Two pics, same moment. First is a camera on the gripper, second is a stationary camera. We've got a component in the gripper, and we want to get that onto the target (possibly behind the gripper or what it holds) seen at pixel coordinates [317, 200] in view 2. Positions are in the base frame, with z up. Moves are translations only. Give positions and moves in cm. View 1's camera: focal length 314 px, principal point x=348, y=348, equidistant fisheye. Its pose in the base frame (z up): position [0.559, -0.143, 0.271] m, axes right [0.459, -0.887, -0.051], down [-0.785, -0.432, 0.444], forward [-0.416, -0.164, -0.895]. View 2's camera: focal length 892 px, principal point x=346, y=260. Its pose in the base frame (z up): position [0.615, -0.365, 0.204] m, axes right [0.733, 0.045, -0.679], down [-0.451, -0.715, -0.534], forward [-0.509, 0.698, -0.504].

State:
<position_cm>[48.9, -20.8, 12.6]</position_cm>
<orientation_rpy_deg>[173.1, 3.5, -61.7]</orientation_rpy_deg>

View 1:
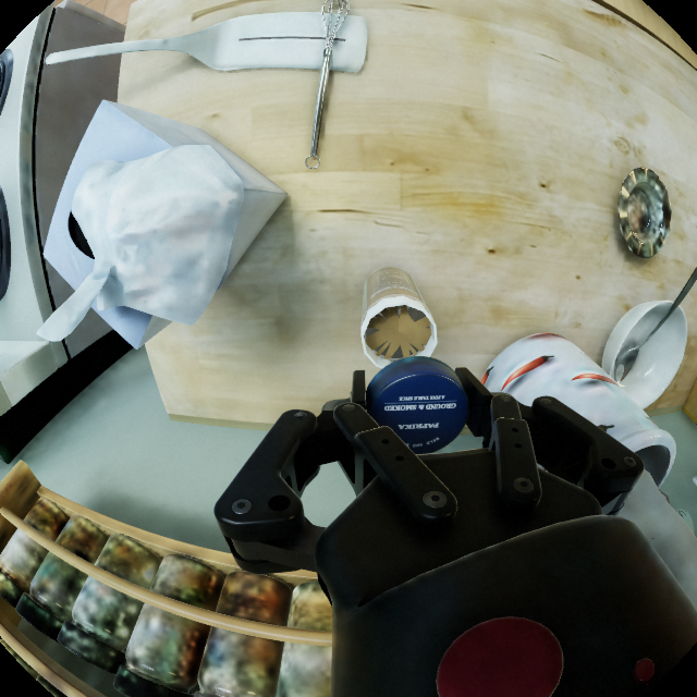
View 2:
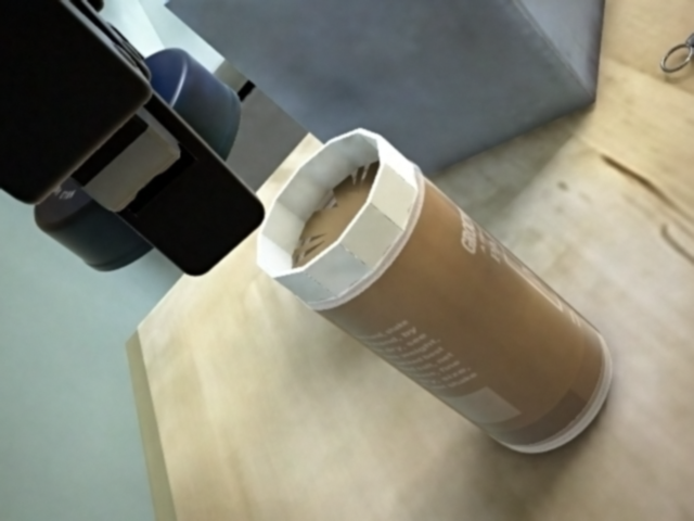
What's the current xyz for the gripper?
[48.9, -20.8, 12.6]
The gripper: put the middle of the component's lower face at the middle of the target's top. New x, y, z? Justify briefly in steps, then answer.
Now at [48.9, -20.8, 12.6]
Move by [1.4, 1.3, -3.6]
x: 48.9 + 1.4 = 50.3
y: -20.8 + 1.3 = -19.5
z: 12.6 - 3.6 = 9.0
So: [50.3, -19.5, 9.0]
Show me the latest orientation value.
[173.1, 3.5, -61.7]
